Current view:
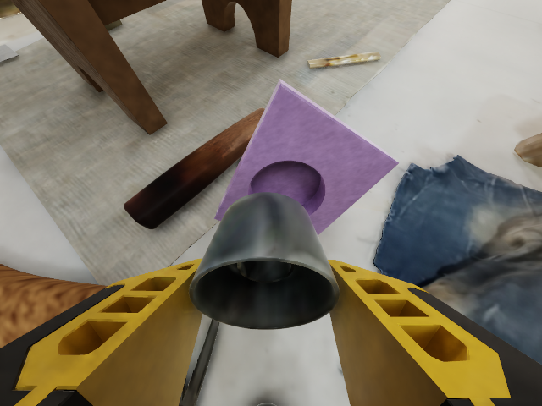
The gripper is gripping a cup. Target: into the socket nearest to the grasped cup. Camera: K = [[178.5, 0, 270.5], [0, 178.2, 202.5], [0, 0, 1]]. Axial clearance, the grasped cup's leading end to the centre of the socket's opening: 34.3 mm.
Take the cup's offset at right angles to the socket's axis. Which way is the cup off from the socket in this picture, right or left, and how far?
Left, 13.7 mm
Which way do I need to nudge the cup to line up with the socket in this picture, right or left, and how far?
Right, 13.7 mm
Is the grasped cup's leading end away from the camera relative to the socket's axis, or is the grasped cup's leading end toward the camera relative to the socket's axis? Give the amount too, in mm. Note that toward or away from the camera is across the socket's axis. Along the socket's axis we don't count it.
toward, 3.8 mm
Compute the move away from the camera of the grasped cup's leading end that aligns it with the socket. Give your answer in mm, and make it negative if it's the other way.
+3.8
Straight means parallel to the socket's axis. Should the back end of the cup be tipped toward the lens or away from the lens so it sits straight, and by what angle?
Away from the lens, 2.9°
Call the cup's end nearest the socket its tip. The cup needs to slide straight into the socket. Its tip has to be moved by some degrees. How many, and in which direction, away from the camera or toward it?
2.9 degrees, toward the camera.
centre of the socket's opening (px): [286, 195]
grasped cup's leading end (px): [266, 226]
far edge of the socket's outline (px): [286, 222]
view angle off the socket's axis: 37.8°
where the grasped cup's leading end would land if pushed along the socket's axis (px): [267, 192]
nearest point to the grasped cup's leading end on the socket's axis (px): [289, 230]
